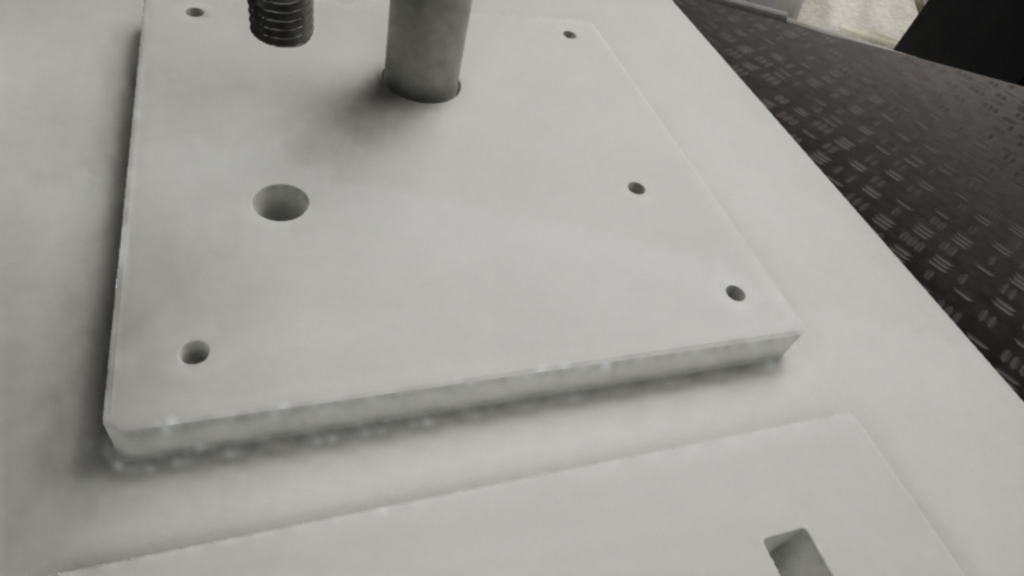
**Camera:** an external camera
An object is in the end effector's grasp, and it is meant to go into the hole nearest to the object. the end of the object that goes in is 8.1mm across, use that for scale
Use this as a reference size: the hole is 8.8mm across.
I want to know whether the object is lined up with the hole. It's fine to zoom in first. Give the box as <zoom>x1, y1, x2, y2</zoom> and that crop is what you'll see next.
<zoom>130, 0, 500, 370</zoom>
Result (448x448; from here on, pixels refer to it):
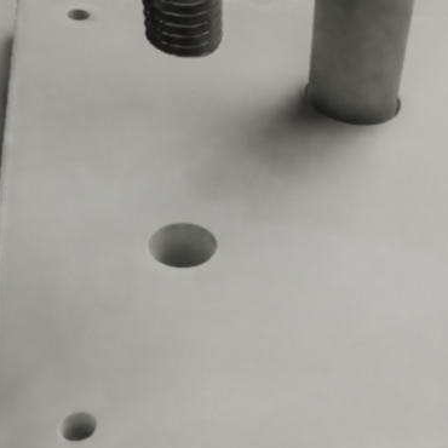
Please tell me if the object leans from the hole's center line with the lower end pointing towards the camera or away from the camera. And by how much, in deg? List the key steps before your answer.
If it were straight, the object would be seen about 61° from end-on
It's seen about 54° from end-on
Its upper end leans 61 - 54 = 7° towards the camera, so its lower end points away from the camera
=> 7° away
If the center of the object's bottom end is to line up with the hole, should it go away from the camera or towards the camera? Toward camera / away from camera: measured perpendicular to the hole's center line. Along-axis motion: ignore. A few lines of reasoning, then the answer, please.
Lower end at (184, 37), hole at (182, 244)
Gap along the axis ≈ 29.8 mm
Pushed straight in, it lands at (195, 235)
Its miss has a component of 8.4 px away from the camera
Scale that way ≈ 4.84 px/mm
Offset = 8.4 / 4.84 = 1.7 mm
=> towards
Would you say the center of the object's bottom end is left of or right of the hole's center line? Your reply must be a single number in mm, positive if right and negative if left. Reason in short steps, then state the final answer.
Lower end at (184, 37), hole at (182, 244)
Gap along the axis ≈ 29.8 mm
Pushed straight in, it lands at (195, 235)
Its miss has a component of 12.9 px right
Scale that way ≈ 7.55 px/mm
Offset = 12.9 / 7.55 = 1.7 mm
=> 1.7
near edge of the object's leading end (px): (186, 61)
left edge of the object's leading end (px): (145, 35)
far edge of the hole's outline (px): (181, 223)
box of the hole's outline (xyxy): [148, 223, 216, 266]
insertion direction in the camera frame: [-0.22, 0.64, 0.73]
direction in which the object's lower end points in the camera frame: [-0.24, 0.54, 0.80]
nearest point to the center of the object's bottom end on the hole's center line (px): (168, 44)
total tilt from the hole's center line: 7°
